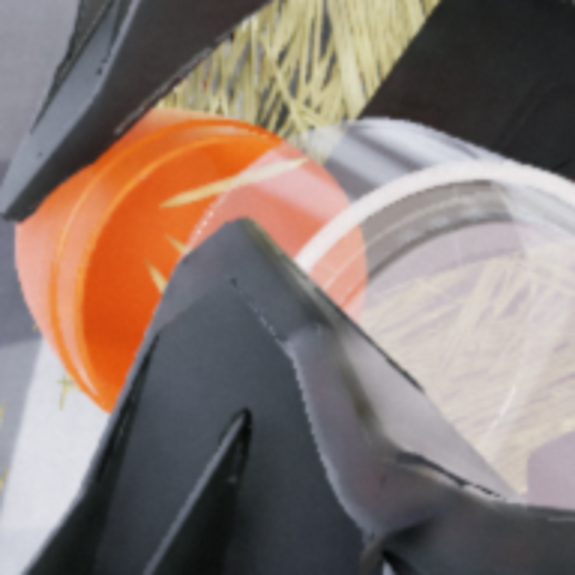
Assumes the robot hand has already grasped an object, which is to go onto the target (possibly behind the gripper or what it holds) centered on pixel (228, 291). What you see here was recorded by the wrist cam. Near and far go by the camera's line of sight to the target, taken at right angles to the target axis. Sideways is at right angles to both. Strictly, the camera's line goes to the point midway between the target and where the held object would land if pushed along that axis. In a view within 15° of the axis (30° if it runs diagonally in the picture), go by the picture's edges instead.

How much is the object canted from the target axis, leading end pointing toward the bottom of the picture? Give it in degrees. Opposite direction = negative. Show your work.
Leading end at (358, 321)
30 mm back along its center line: (477, 420)
If it were straight, that would be at (491, 397)
The difference has a component of 27.3 px toward the bottom of the picture
At about 10.83 px/mm, that's 27.3 / 10.83 = 2.5 mm
Its tail end leans asin(2.5 / 30) = 5° that way, so its leading end points toward the top of the picture
=> -5

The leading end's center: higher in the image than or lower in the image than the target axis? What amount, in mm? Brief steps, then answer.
Leading end at (358, 321), target at (228, 291)
Gap along the axis ≈ 38.1 mm
Pushed straight on, it lands at (245, 257)
Its miss has a component of 37.4 px toward the top of the picture
Scale that way ≈ 7.29 px/mm
Offset = 37.4 / 7.29 = 5.1 mm
=> 5.1 mm higher
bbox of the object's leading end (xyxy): [158, 117, 535, 527]
